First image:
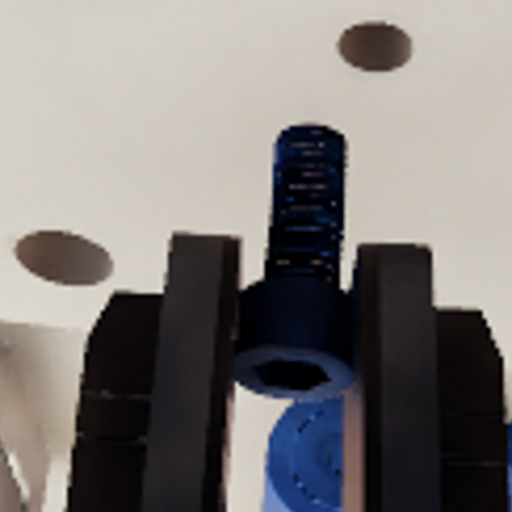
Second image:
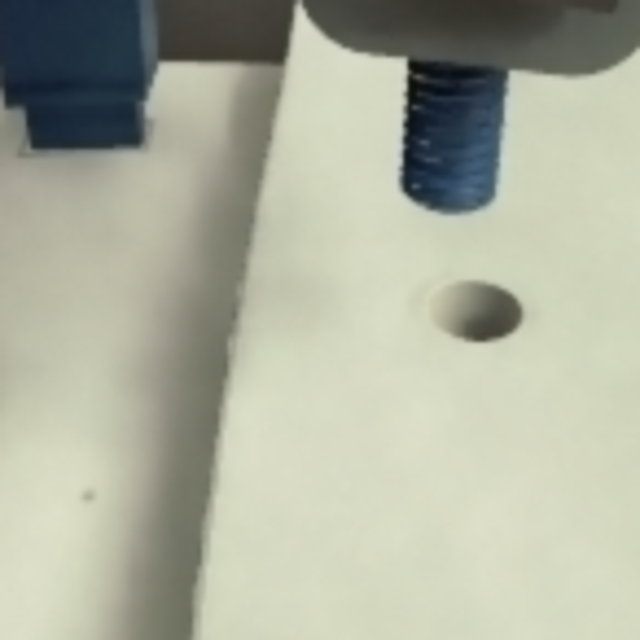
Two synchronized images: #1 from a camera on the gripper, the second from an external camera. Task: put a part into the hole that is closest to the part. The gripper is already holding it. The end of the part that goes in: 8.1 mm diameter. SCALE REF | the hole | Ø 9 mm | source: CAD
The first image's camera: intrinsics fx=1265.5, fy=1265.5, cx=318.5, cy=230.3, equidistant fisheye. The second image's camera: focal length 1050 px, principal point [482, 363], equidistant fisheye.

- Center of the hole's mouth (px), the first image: [375, 48]
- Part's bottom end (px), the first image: [311, 141]
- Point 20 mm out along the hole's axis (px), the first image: [366, 186]
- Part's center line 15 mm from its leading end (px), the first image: [301, 260]
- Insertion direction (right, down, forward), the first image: [0.08, -0.85, 0.53]
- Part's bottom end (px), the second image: [447, 190]
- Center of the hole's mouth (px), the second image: [474, 309]
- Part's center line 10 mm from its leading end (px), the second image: [457, 80]
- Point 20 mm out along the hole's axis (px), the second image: [496, 128]
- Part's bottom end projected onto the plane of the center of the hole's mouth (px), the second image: [432, 353]
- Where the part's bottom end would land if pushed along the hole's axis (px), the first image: [323, 18]

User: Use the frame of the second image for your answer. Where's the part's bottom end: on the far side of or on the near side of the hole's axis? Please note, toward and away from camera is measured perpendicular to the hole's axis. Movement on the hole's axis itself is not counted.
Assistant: Near side

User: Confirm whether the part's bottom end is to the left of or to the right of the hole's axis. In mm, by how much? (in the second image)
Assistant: 3.5 mm left

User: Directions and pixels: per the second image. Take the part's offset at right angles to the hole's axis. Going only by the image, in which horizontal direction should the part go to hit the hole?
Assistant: Rightward

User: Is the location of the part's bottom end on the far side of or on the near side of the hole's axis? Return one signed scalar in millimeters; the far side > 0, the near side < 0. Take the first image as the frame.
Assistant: -4.5

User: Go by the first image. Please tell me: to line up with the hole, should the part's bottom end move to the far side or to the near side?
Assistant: Far side

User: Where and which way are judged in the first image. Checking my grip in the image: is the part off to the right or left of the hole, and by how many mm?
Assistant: Left, 6.4 mm

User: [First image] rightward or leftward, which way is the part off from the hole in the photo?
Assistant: leftward
